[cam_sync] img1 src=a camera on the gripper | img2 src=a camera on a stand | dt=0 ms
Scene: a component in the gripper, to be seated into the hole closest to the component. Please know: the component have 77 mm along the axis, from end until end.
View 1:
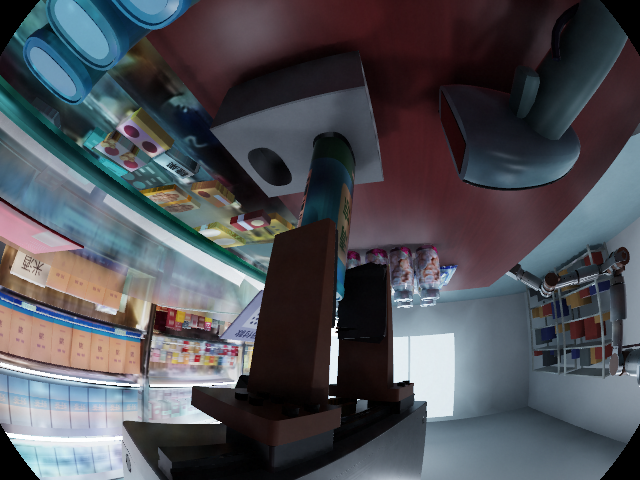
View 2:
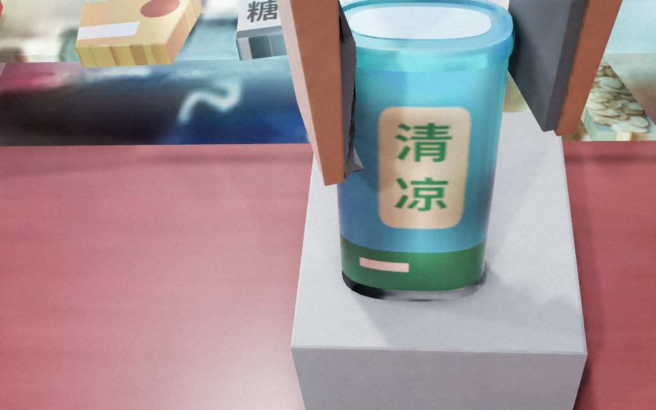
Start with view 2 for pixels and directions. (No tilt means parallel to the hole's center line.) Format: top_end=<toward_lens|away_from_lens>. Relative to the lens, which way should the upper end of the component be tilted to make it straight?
top_end=toward_lens
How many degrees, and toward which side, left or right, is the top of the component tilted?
2 degrees, right
